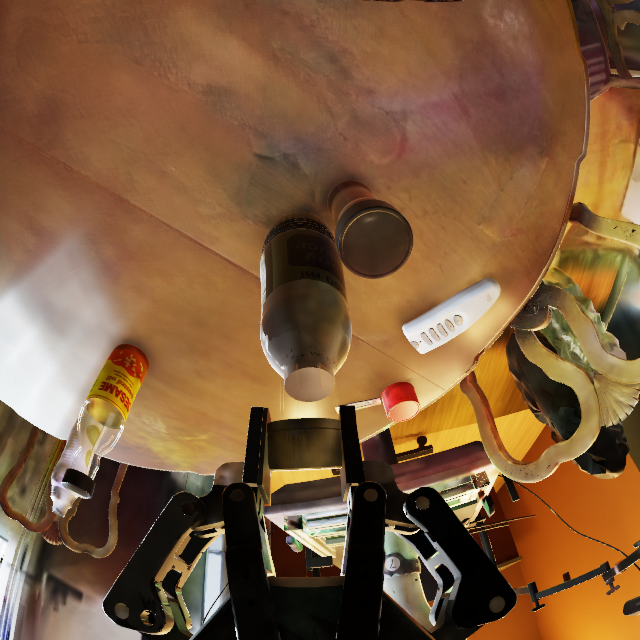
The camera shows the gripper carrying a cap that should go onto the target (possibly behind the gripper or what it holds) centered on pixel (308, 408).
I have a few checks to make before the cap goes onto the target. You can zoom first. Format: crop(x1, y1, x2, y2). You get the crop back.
crop(250, 360, 380, 490)
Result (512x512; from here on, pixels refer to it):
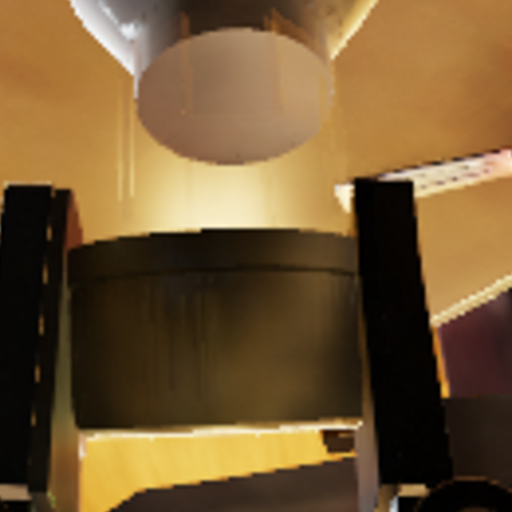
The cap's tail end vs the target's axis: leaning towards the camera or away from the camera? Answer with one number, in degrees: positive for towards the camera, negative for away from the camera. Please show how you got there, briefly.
If it were straight, the cap would be seen about 54° from end-on
It's seen about 81° from end-on
Its tail end leans 81 - 54 = 27° away from the camera, so its leading end points towards the camera
Answer: -27
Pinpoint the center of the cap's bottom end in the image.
(212, 254)
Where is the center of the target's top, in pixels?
(231, 190)
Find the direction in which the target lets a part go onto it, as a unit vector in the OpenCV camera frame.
[-0.07, -0.58, 0.81]
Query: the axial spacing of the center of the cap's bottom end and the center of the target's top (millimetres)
9.1 mm
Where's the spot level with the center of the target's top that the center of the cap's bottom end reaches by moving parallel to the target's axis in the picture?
(209, 191)
